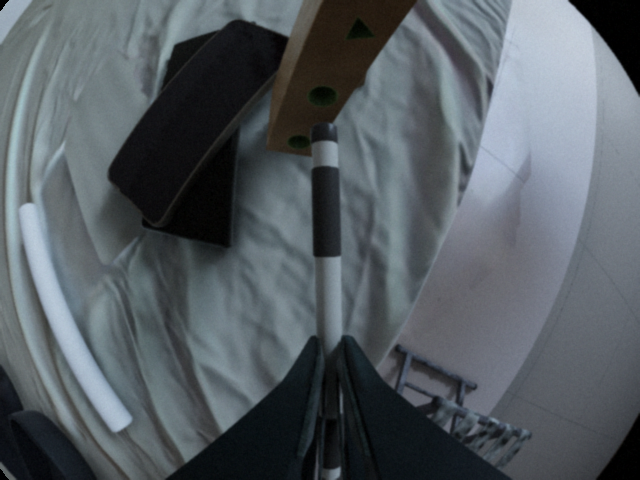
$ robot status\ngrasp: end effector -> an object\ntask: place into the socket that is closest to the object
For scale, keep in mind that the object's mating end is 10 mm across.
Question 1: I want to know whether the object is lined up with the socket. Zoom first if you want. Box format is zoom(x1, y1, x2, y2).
zoom(230, 50, 420, 240)
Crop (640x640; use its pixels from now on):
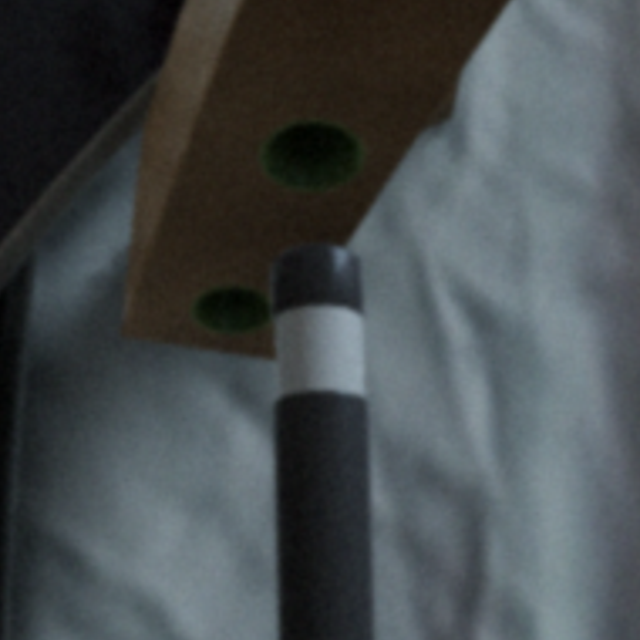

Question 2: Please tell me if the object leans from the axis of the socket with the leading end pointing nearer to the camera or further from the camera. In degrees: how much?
16° nearer

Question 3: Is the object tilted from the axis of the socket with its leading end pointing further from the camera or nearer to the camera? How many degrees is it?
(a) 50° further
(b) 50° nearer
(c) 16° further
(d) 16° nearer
d

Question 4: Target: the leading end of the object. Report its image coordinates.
[316, 258]

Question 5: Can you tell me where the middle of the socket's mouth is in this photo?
[312, 157]

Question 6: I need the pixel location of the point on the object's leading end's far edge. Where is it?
[317, 275]

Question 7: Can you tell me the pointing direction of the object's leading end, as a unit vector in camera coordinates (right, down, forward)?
[-0.02, -1.00, -0.01]

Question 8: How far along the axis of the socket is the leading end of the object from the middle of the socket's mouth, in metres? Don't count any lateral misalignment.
0.0155 m

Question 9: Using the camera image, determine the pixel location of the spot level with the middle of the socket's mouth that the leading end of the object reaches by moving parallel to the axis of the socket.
[313, 160]

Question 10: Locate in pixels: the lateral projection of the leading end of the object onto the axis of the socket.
[315, 254]

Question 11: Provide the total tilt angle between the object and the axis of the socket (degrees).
16
